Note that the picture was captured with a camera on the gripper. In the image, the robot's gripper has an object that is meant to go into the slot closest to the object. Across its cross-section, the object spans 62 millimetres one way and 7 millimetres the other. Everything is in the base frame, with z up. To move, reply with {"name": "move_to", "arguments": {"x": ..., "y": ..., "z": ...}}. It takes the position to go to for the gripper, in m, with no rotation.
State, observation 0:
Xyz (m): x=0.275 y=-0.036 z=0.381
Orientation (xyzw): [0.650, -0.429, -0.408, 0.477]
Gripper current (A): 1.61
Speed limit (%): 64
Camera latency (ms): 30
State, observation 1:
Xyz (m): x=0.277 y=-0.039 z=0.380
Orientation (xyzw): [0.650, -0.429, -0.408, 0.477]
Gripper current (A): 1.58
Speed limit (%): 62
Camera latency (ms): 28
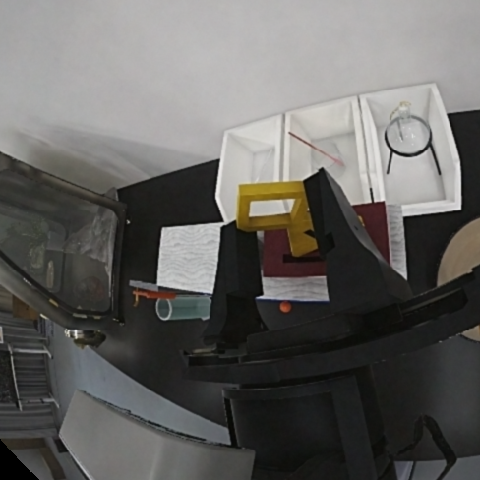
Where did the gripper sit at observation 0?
x=0.275 y=-0.036 z=0.381
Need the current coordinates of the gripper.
x=0.277 y=-0.039 z=0.380
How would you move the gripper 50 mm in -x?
{"name": "move_to", "arguments": {"x": 0.227, "y": -0.039, "z": 0.380}}
